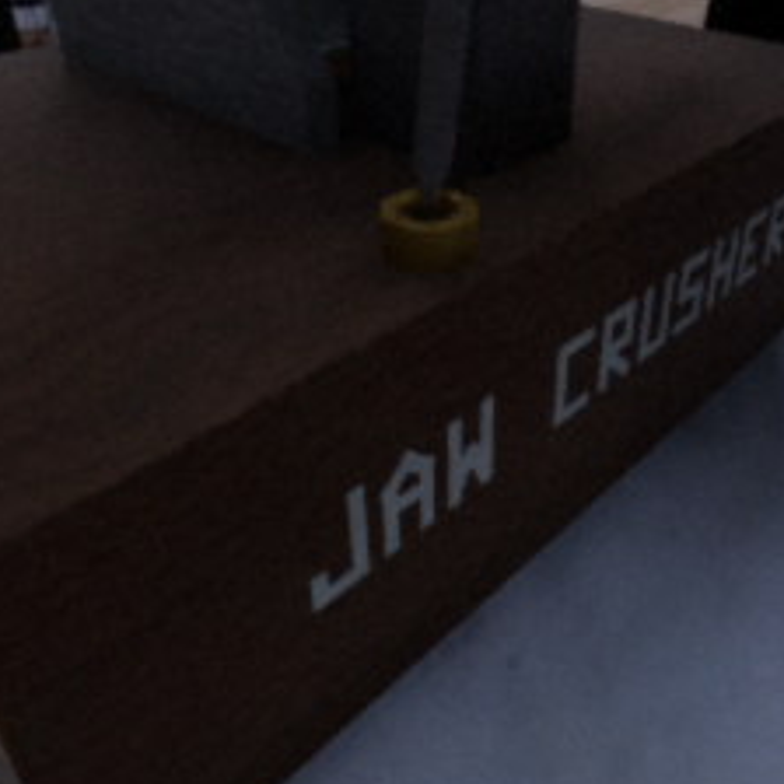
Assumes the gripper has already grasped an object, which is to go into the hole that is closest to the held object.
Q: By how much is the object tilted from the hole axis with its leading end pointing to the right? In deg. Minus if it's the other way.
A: -6
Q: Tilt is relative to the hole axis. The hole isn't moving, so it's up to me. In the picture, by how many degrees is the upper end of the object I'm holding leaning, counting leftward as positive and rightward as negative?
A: -6°
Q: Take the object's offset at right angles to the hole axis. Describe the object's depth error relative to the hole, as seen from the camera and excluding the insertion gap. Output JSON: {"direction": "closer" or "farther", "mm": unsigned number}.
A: {"direction": "closer", "mm": 3.2}
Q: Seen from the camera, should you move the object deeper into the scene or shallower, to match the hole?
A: Deeper
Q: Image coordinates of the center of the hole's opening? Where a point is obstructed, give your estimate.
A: (428, 207)
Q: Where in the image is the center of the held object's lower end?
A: (427, 201)
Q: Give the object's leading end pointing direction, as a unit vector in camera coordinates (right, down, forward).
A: [-0.13, 0.82, 0.56]
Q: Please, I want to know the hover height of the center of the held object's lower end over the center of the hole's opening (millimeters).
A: 2.6 mm
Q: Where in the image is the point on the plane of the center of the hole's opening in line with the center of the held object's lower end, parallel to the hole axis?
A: (427, 216)
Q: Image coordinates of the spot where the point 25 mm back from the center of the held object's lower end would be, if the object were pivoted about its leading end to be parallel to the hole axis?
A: (424, 41)
